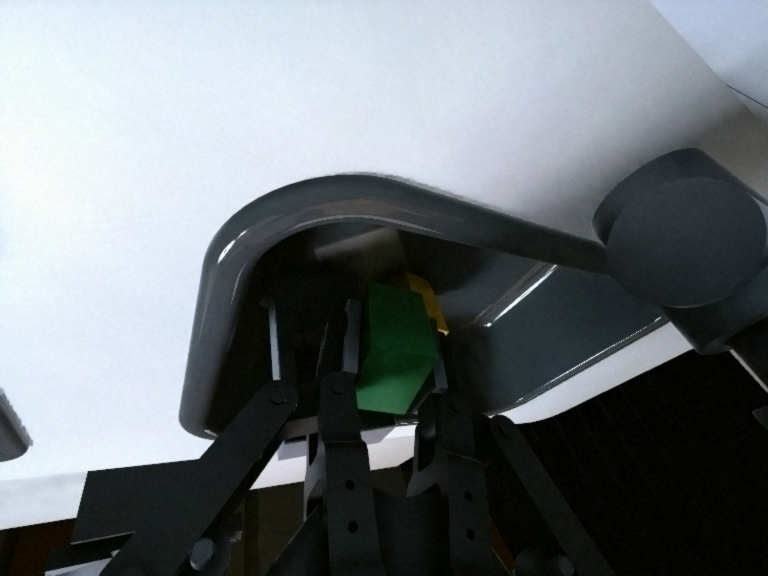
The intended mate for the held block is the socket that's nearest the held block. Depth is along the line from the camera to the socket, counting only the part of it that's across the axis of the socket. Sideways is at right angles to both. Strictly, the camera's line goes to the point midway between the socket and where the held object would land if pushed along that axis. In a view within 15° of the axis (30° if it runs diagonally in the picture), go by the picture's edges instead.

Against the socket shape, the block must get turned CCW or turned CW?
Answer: CCW
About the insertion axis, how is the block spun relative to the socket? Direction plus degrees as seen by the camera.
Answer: CW 14.3°
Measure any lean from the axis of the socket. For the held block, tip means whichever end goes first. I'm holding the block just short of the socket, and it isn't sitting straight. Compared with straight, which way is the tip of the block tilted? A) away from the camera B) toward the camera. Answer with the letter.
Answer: B
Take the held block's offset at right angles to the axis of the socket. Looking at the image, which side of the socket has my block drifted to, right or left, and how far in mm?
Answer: Right, 19 mm
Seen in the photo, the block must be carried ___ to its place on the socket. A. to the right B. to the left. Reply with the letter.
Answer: B
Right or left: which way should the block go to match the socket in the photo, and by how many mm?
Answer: Left, 19 mm
